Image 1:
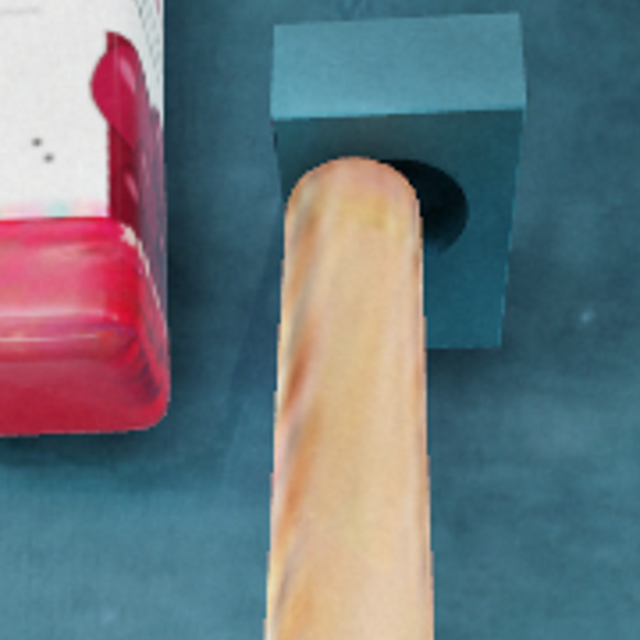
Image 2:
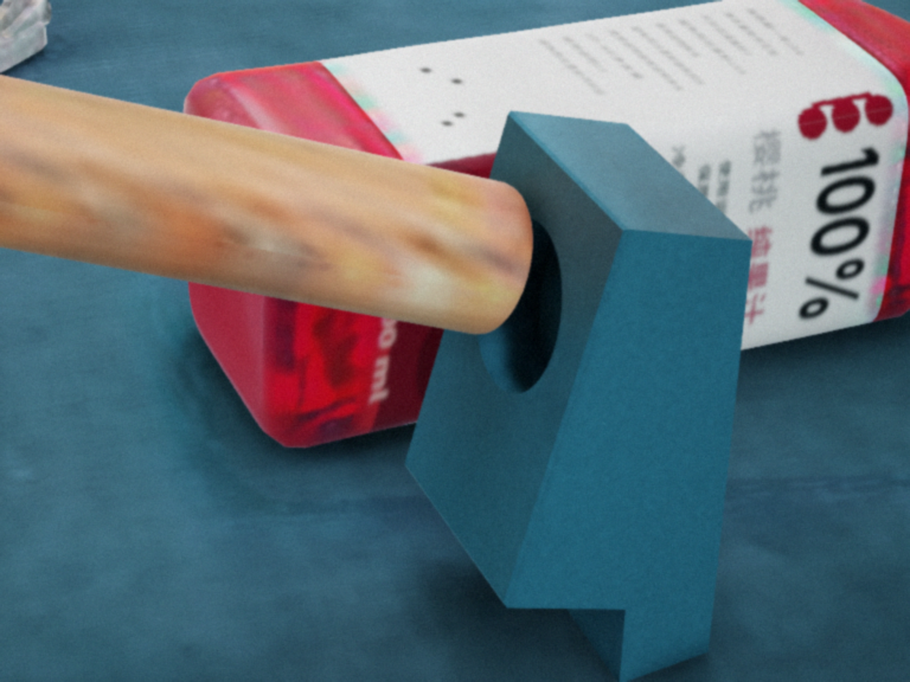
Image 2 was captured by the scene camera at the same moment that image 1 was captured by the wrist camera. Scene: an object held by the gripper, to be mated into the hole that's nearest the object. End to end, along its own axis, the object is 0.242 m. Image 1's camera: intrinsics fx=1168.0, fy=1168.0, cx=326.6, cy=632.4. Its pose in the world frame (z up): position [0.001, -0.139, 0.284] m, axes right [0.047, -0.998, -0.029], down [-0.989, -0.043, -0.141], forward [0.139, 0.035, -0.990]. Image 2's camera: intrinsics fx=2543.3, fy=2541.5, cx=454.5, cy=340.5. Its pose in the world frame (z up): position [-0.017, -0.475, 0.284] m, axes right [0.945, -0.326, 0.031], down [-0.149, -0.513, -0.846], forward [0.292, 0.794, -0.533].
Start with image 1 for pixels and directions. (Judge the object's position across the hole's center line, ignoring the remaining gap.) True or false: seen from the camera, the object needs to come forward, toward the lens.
False
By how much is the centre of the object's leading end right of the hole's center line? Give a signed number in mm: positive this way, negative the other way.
-8.1
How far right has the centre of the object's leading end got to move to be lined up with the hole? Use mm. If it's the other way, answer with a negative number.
8.1
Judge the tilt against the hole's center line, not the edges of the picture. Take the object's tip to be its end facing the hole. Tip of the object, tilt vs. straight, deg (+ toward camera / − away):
-6°
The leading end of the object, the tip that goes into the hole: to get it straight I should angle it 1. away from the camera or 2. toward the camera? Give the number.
2
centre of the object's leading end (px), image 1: (352, 210)
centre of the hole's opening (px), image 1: (393, 216)
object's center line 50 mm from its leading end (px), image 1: (352, 407)
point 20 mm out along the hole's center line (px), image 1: (395, 296)
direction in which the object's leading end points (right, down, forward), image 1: [0.01, -0.87, 0.50]
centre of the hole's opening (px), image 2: (517, 306)
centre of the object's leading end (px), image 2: (494, 260)
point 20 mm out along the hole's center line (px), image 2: (409, 297)
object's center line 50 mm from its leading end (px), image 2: (225, 206)
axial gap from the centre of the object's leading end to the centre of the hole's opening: 2.2 mm
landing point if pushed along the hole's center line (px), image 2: (505, 261)
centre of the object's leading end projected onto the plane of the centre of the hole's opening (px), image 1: (352, 201)
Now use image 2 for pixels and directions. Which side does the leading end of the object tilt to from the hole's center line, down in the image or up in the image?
down
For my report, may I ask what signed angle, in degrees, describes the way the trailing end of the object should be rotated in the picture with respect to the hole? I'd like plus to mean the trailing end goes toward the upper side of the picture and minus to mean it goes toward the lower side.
-6°
